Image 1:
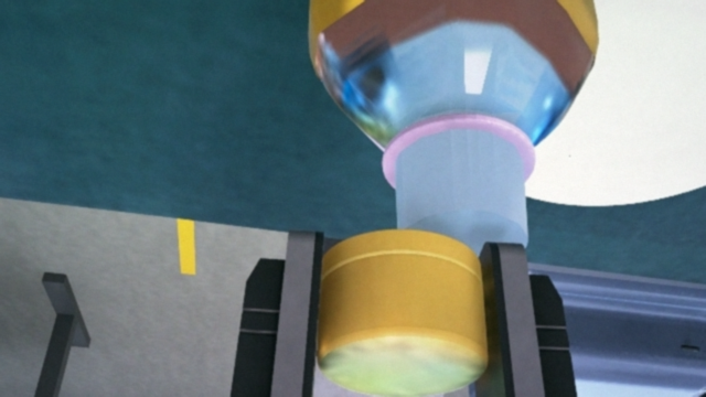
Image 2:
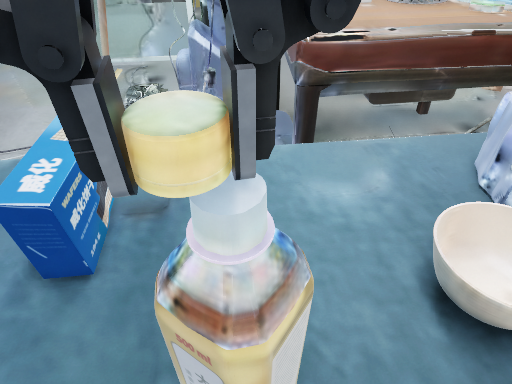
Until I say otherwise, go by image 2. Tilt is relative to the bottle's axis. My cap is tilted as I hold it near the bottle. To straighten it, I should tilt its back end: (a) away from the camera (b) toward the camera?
b

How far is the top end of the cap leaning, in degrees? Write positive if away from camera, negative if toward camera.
+2°

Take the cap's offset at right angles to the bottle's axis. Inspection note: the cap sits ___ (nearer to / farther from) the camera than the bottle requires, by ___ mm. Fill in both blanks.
Farther from, 3 mm

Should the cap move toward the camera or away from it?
toward

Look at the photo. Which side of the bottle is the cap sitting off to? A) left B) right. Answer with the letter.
A
